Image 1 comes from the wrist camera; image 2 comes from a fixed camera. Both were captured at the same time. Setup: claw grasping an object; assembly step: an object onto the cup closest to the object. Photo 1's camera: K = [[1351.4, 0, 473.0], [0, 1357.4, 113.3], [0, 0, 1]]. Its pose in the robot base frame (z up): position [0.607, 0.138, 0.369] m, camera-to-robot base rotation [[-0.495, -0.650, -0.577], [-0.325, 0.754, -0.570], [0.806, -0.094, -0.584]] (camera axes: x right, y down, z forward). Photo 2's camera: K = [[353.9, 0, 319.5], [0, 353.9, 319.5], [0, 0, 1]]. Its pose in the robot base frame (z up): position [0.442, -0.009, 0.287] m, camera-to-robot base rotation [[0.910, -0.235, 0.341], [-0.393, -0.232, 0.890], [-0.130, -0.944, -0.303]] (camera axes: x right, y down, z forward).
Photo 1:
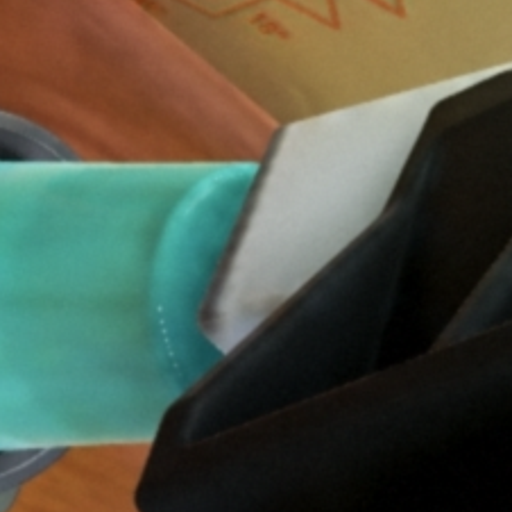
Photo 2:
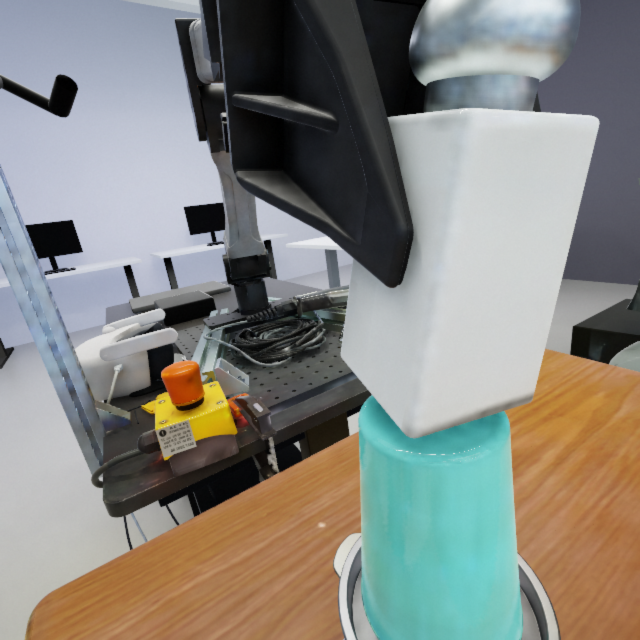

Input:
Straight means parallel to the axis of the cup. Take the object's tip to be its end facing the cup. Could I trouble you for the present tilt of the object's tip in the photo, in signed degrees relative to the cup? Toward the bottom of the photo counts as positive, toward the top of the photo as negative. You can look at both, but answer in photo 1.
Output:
+11°
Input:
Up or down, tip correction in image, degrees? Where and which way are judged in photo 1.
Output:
Up 11°
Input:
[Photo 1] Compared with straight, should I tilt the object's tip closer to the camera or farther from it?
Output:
Farther from the camera.
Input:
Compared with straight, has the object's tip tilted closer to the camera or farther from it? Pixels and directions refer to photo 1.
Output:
Closer to the camera.
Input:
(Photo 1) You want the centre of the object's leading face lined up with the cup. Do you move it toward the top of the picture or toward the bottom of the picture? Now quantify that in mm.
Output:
0 mm
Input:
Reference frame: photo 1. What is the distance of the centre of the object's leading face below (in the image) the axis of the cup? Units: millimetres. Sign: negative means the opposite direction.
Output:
0
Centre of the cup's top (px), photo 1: (263, 298)
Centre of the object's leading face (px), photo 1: (316, 297)
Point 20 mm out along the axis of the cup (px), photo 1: (372, 295)
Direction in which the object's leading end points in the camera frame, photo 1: [-0.82, 0.28, 0.50]
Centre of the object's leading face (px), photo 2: (427, 377)
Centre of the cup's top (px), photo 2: (429, 410)
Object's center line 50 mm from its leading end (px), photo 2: (465, 167)
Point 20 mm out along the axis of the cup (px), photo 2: (426, 341)
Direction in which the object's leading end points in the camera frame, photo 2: [-0.01, 0.90, 0.44]
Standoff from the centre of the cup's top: 10 mm
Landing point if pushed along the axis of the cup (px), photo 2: (428, 410)
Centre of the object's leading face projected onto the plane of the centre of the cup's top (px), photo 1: (263, 299)
